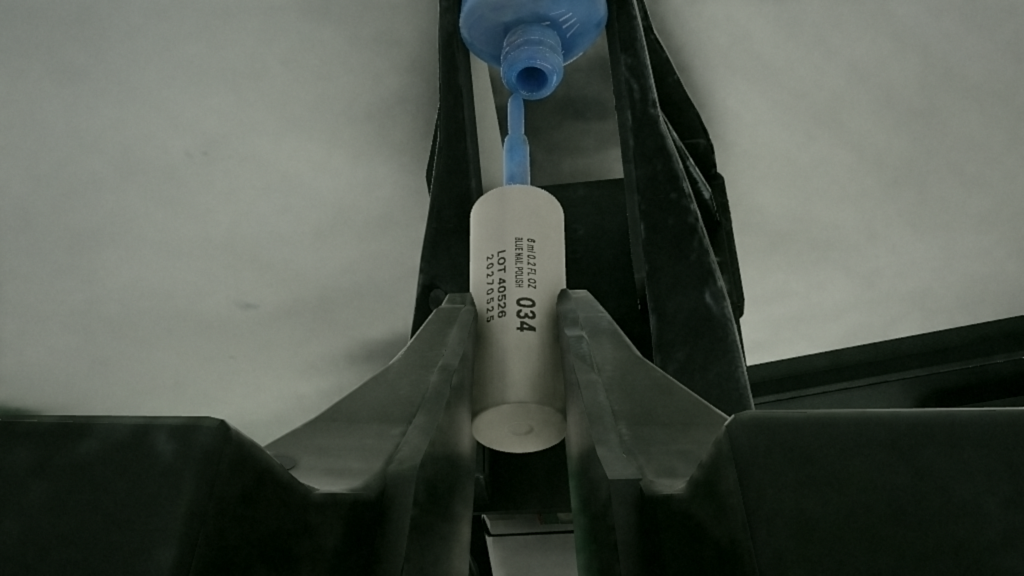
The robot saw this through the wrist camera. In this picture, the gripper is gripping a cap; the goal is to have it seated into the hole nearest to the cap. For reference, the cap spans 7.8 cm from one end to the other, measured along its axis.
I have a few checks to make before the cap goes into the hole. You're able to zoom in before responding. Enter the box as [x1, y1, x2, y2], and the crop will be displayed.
[430, 70, 600, 240]
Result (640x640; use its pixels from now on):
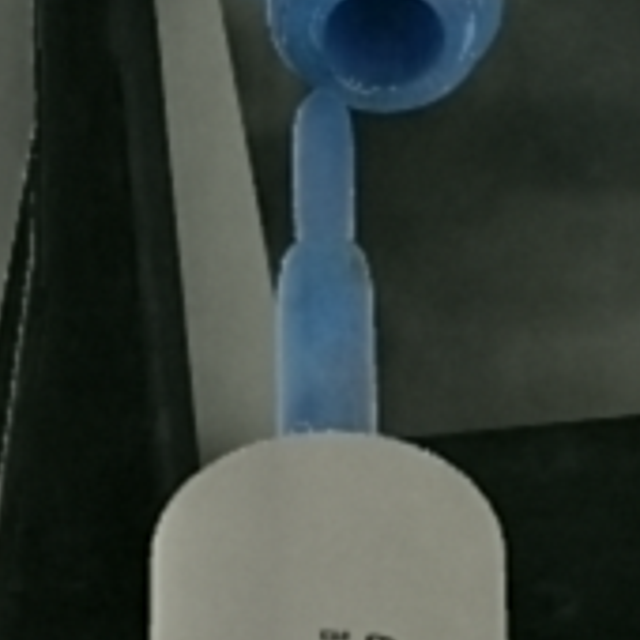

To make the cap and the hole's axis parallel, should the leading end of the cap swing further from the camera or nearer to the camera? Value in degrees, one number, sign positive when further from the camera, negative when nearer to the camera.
-2

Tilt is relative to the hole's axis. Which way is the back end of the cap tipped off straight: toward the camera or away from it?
The back end is tipped toward the camera.
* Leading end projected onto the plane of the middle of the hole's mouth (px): [323, 85]
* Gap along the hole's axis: 1.1 mm
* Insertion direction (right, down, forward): [0.01, -0.79, 0.61]
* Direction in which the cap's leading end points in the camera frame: [0.00, -0.77, 0.63]
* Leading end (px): [322, 98]
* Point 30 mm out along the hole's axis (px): [382, 442]
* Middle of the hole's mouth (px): [383, 36]
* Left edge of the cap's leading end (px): [296, 98]

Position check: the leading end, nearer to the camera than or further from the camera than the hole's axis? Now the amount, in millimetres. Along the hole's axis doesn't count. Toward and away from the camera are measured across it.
Further, 3.4 mm

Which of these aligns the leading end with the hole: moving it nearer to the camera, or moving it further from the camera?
Nearer
